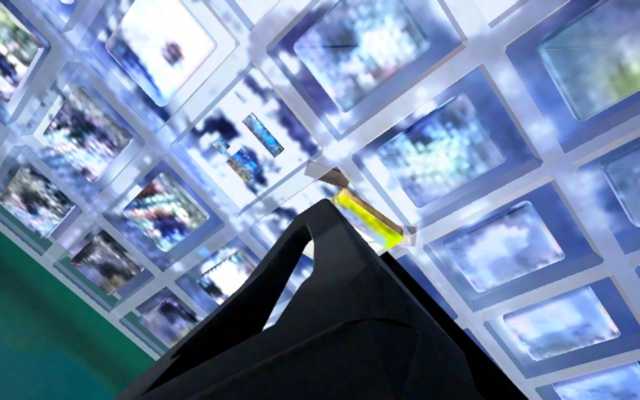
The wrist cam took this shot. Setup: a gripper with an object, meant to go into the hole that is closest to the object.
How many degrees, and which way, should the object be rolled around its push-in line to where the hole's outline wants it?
11.8° clockwise.

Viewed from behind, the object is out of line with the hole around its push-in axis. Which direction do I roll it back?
Clockwise

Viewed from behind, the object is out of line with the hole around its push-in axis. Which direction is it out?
Counterclockwise

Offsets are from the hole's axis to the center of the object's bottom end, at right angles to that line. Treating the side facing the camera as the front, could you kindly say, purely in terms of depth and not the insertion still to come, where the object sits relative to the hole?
In front of it

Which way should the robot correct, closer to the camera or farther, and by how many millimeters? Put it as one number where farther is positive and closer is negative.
+8 mm

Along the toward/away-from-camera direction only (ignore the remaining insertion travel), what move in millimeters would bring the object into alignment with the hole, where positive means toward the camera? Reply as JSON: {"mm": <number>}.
{"mm": -8}

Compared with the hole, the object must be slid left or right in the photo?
Left

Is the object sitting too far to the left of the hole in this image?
No

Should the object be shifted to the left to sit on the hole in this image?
Yes

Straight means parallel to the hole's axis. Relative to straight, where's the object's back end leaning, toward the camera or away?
It's leaning away from the camera.

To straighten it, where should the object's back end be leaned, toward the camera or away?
It should be leaned toward the camera.

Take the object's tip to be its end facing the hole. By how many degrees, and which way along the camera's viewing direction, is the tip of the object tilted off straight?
11.2° toward the camera
